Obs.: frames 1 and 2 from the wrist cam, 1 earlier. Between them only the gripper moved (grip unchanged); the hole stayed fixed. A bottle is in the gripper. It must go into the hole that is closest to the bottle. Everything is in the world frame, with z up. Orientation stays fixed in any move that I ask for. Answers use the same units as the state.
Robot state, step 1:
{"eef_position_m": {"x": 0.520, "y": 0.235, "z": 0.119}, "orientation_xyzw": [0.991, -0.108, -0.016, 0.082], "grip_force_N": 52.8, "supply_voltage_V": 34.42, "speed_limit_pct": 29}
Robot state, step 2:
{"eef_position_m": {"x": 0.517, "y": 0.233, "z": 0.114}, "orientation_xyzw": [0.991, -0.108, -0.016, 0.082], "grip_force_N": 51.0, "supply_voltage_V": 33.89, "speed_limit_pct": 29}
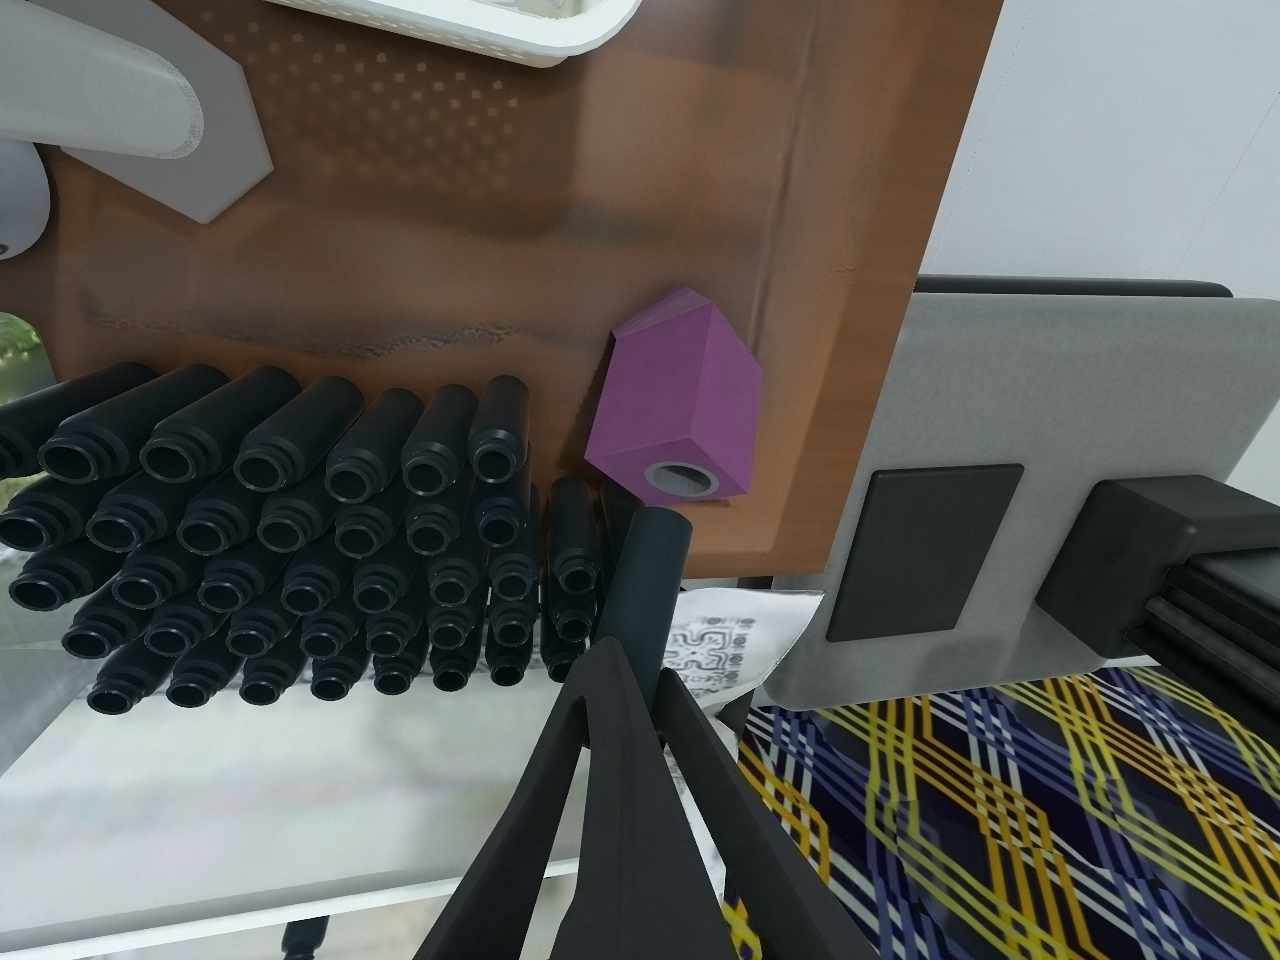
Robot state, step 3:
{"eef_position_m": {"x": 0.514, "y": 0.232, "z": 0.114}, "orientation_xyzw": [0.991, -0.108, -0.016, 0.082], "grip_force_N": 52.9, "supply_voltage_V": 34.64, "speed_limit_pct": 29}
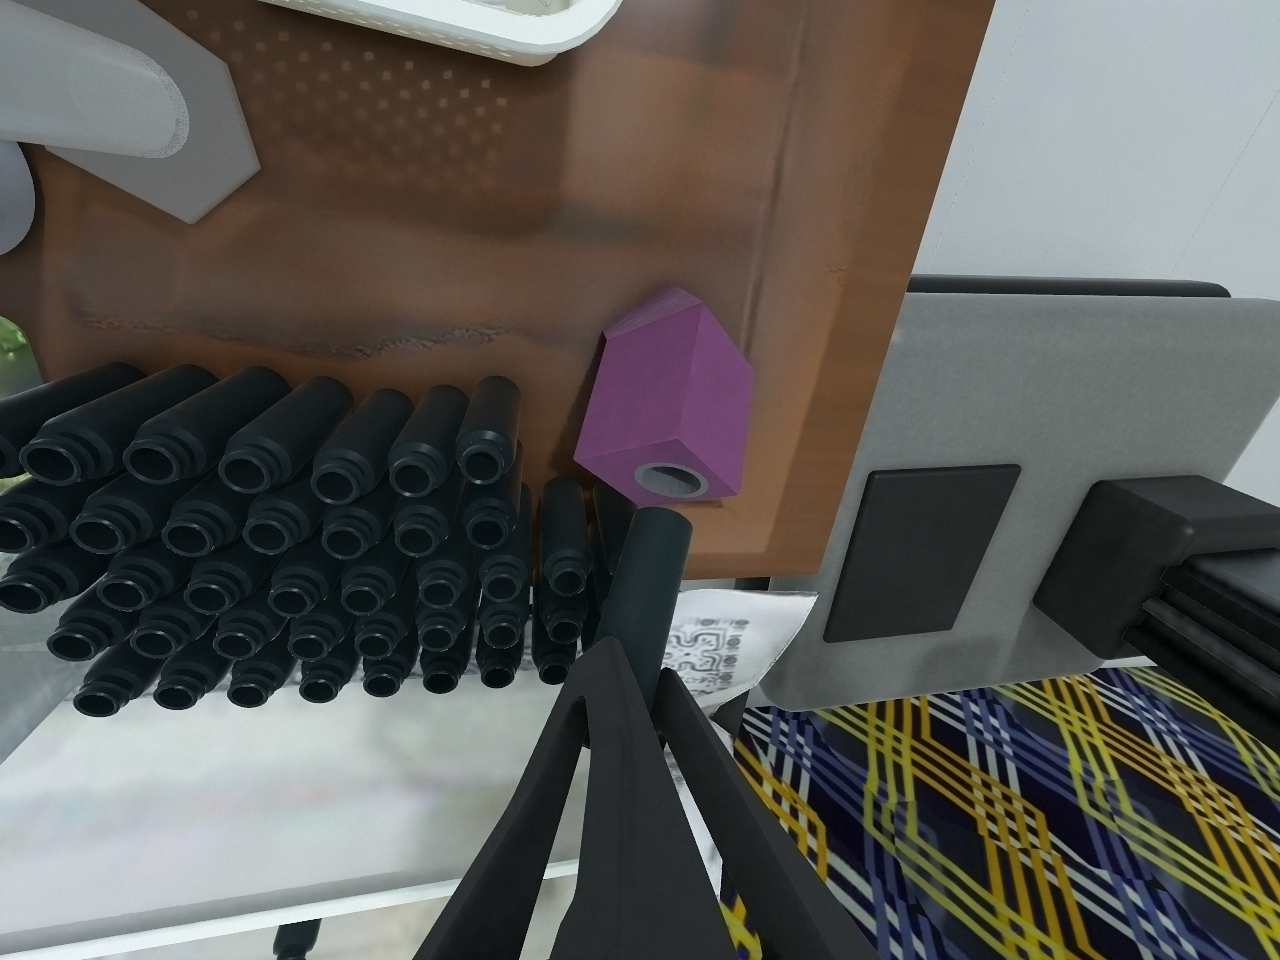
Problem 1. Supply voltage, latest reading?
34.64 V
